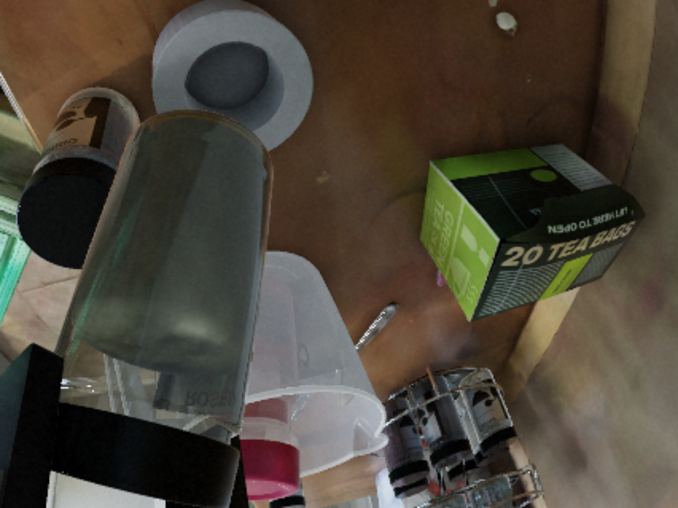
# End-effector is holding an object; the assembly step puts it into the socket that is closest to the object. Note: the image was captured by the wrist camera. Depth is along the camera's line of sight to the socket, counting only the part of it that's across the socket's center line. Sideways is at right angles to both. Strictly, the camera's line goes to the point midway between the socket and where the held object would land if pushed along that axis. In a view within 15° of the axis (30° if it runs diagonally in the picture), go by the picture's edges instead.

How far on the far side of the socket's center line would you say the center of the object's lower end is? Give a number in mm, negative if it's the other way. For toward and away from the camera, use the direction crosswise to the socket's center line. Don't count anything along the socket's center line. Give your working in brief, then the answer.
Leading end at (199, 163), socket at (235, 90)
Gap along the axis ≈ 68.3 mm
Pushed straight in, it lands at (184, 84)
Its miss has a component of 20.2 px nearer to the camera
Scale that way ≈ 2.14 px/mm
Offset = 20.2 / 2.14 = 9.4 mm
So: -9.4
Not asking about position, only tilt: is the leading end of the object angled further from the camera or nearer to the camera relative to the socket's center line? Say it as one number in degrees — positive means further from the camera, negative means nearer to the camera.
-12
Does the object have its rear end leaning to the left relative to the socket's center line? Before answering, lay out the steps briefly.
Leading end at (199, 163)
50 mm back along its center line: (163, 319)
If it were straight, that would be at (219, 286)
The difference has a component of 69.6 px to the left
At about 4.5 px/mm, that's 69.6 / 4.5 = 15.5 mm
Its rear end leans asin(15.5 / 50) = 18° that way, so its leading end points to the right
So: yes
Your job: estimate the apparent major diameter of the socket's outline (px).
100
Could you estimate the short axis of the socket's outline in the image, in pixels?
92
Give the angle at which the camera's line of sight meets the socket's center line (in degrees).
23
